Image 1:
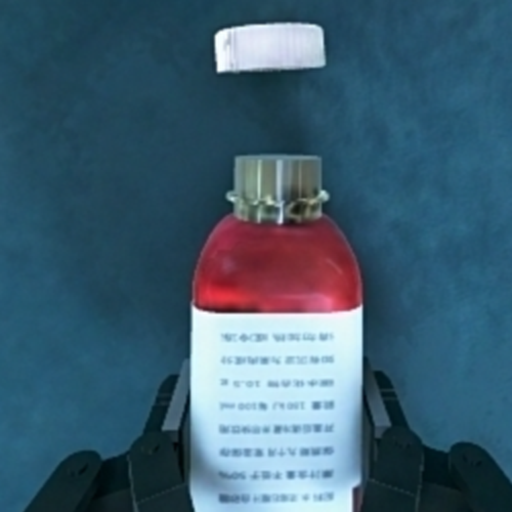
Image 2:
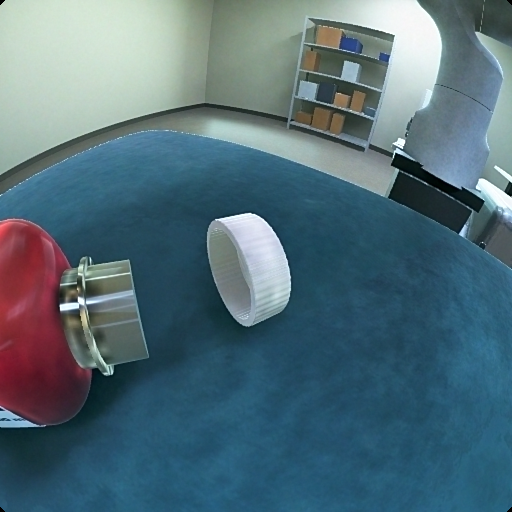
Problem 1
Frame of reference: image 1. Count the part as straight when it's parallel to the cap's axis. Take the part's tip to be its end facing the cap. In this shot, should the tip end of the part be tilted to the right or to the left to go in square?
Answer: It should be tilted to the left.
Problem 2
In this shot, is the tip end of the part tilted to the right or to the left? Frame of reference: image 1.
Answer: It's tilted to the right.
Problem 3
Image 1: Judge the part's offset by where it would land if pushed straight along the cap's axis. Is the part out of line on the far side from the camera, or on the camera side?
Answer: On the far side from the camera, 2.0 mm.
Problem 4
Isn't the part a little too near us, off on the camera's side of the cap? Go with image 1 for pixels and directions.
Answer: No
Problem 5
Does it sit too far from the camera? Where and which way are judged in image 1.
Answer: Yes.
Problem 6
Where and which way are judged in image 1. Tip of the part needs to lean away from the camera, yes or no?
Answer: No
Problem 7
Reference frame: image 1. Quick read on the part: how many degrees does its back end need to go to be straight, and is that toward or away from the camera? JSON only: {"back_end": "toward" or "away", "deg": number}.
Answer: {"back_end": "away", "deg": 7}
